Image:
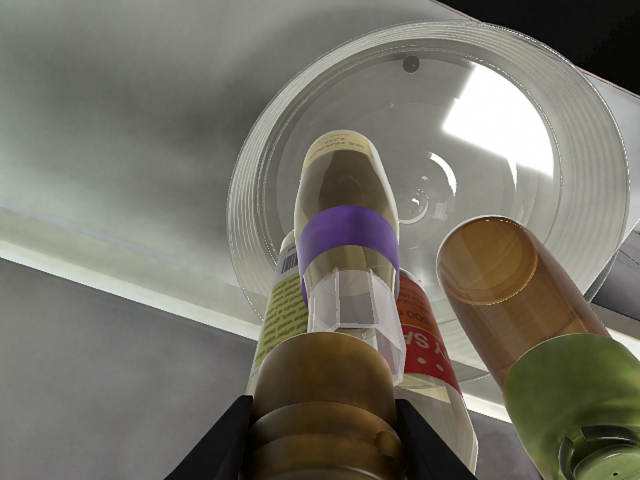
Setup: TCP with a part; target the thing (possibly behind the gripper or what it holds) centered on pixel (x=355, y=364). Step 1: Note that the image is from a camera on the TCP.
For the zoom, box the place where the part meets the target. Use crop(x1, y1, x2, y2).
crop(160, 170, 470, 480)
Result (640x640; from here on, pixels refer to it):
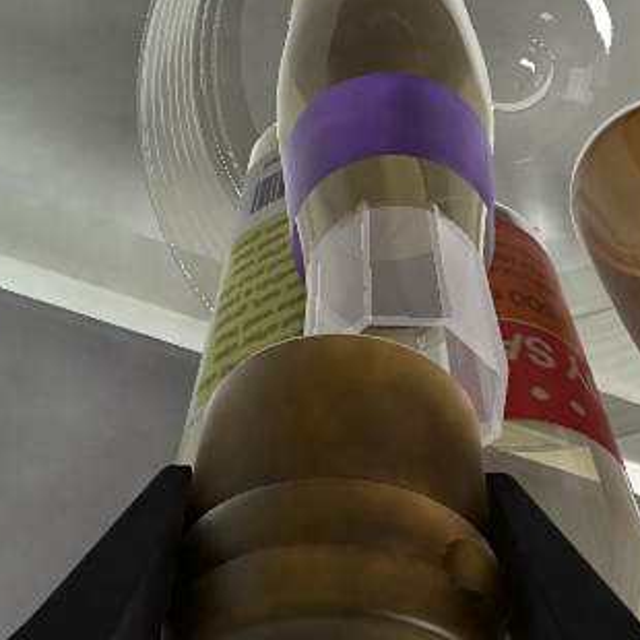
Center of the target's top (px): (402, 401)

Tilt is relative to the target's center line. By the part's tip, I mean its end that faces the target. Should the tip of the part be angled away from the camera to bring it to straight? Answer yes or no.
yes

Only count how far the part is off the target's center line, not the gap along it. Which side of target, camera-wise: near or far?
Near.

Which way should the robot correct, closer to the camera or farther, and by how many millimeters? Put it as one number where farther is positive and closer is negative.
+1.0 mm
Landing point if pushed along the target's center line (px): (341, 395)
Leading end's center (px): (340, 431)
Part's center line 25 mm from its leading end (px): (334, 627)

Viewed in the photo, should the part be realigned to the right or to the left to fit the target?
Right

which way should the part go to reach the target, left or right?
right
